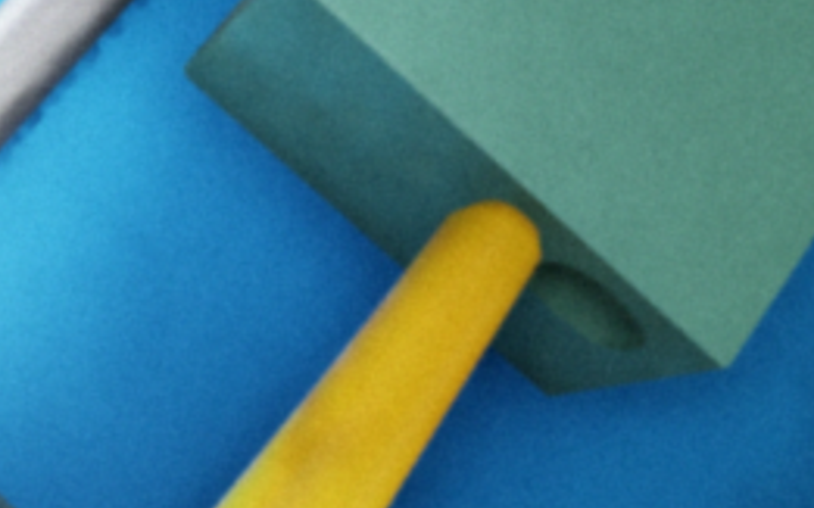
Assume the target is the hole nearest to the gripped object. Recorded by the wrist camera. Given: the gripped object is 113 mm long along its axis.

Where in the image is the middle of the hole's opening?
(584, 306)
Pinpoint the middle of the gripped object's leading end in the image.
(508, 221)
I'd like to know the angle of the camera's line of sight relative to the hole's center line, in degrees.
68
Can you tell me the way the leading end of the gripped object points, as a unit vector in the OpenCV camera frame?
[0.57, -0.73, 0.37]
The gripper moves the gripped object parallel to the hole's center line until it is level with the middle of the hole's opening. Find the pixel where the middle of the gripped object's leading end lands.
(516, 211)
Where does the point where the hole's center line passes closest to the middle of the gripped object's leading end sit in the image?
(577, 316)
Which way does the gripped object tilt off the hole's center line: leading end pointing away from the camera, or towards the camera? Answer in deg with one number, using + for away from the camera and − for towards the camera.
1
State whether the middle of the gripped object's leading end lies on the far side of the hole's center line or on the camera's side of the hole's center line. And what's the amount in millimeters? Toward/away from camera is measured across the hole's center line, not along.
7.4 mm to the camera's side
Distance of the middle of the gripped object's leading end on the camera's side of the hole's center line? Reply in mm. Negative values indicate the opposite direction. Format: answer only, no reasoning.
7.4
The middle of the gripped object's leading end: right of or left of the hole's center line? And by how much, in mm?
8.5 mm left
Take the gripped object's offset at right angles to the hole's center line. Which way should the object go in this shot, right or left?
It should go right.
